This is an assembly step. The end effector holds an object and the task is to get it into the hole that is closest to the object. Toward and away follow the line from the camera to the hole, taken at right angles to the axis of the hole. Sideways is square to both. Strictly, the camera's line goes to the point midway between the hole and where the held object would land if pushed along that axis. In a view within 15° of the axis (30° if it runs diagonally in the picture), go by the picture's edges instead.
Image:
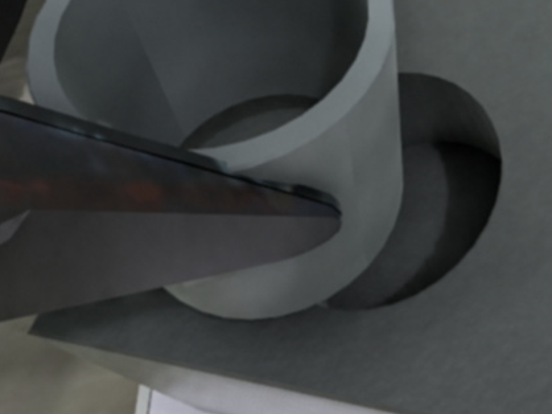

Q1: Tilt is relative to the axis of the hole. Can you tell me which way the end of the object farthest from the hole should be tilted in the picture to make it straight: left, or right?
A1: Left
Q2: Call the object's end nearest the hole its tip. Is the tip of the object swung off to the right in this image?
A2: No.
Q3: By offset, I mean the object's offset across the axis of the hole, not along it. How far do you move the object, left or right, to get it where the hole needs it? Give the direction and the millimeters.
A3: 10.2 mm right
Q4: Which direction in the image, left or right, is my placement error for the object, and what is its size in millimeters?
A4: Left, 10.2 mm
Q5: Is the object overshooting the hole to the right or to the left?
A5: left
